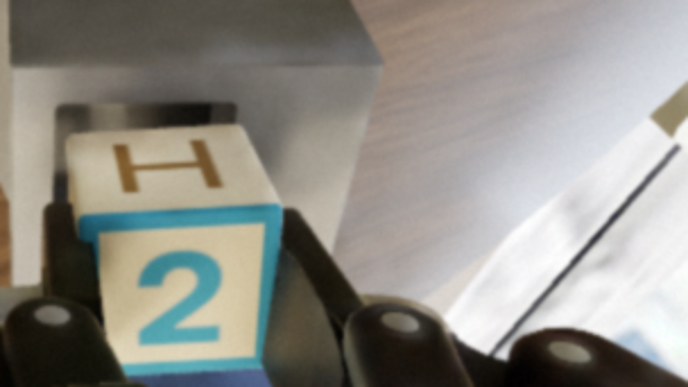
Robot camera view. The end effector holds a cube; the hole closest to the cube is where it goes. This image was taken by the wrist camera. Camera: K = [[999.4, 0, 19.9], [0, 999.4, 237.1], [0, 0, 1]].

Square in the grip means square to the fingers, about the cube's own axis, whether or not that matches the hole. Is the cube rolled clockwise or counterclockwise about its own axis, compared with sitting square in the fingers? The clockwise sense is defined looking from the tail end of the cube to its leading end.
Counterclockwise

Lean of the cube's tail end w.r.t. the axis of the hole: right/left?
Right

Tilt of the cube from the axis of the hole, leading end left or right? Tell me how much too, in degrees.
Left, 2°

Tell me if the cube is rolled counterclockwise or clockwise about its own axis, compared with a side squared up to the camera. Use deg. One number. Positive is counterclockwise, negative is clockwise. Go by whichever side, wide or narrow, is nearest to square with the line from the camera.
-14

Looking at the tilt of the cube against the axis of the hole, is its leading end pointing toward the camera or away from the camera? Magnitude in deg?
Away, 11°

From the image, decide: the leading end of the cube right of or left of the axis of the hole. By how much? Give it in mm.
Right, 1.5 mm

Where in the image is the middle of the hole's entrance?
(139, 176)

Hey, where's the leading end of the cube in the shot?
(153, 204)

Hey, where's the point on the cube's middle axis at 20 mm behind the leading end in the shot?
(169, 262)

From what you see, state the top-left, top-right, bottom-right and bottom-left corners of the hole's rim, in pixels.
(55, 103), (238, 102), (214, 240), (51, 242)

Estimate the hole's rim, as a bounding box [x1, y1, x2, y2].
[51, 102, 238, 242]

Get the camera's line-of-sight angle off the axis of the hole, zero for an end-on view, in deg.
38°

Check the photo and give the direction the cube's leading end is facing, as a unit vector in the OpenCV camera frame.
[-0.02, -0.50, 0.86]

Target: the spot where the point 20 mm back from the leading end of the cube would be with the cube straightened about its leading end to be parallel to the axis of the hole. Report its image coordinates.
(167, 280)

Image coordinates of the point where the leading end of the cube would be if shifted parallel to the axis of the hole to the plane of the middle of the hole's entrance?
(147, 173)

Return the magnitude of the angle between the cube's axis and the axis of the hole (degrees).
11°
